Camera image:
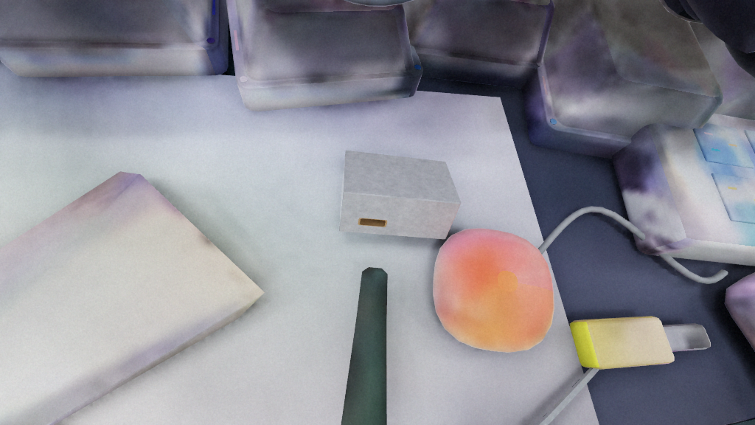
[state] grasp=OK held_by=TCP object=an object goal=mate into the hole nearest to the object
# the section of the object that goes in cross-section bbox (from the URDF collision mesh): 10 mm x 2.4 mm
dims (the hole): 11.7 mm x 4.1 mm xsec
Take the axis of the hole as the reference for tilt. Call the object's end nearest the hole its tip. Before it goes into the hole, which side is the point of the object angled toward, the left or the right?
It's angled toward the right.
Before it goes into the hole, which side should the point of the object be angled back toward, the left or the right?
It should be angled back toward the left.
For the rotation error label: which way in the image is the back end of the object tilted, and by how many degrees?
Left, 4.7°
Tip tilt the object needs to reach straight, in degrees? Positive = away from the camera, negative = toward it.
-11.3°
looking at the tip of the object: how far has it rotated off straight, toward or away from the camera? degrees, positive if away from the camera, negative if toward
+11.3°
